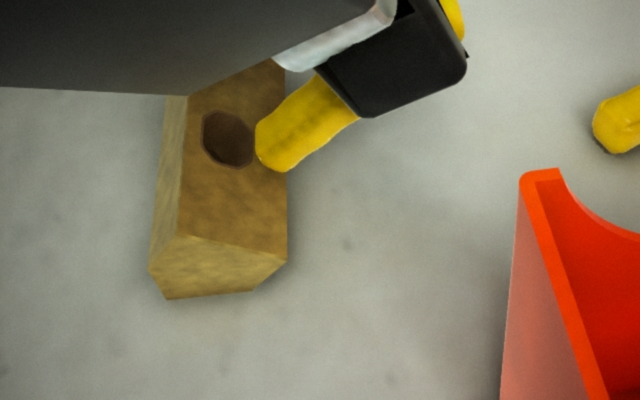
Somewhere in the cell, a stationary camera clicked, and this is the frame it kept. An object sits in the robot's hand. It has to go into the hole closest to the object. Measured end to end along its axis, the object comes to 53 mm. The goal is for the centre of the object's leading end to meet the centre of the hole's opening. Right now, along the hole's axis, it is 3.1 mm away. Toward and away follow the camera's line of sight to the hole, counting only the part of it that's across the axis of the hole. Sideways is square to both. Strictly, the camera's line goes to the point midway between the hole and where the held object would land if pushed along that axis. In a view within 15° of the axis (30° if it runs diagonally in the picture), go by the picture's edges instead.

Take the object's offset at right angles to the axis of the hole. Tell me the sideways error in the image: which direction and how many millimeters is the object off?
Right, 8.8 mm
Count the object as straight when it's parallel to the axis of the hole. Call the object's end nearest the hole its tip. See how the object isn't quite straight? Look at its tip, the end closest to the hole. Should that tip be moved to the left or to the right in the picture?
Right
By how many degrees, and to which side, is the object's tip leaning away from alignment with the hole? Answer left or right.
7.3 degrees, left
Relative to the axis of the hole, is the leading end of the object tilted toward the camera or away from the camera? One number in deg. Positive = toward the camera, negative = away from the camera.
5.4
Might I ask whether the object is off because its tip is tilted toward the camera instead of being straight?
Yes
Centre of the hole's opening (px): (227, 139)
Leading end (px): (269, 150)
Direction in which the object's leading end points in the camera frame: [-0.65, 0.43, 0.63]
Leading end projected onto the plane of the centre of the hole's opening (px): (263, 157)
